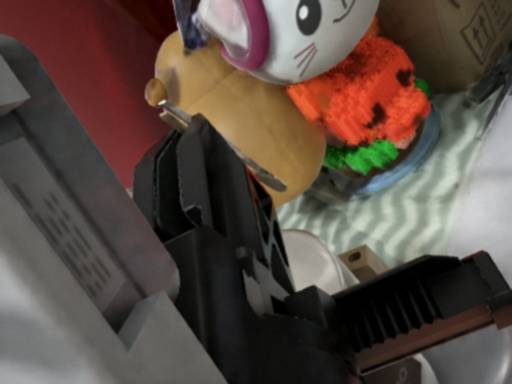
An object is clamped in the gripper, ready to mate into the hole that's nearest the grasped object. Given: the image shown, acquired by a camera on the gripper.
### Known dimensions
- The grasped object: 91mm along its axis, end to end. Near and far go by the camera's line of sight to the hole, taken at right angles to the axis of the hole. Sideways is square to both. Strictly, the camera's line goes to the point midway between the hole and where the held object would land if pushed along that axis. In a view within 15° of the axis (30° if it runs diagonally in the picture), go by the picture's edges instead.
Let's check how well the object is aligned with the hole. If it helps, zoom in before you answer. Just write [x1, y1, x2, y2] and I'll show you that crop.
[190, 120, 390, 320]
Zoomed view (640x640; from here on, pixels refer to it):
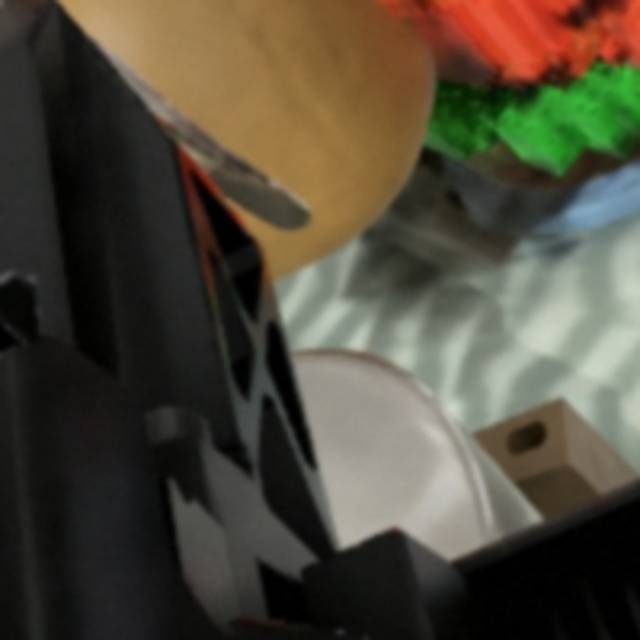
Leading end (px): (300, 222)
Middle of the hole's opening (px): (526, 438)
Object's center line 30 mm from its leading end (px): (206, 158)
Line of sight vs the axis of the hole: 45.2°
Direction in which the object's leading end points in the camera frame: [0.45, 0.27, 0.85]
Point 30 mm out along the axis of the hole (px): (426, 343)
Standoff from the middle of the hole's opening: 65 mm
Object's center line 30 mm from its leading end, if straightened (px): (165, 94)
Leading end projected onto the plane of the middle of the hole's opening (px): (539, 448)

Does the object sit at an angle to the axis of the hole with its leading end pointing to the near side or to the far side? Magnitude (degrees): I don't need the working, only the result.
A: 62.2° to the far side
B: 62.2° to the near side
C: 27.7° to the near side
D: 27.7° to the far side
D

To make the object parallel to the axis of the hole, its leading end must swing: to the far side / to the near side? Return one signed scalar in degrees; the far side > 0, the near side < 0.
-27.7

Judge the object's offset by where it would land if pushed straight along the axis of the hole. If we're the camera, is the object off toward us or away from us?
toward us

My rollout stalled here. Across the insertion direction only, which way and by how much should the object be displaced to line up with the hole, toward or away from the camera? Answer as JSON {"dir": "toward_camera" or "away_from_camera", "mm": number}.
{"dir": "away_from_camera", "mm": 4}
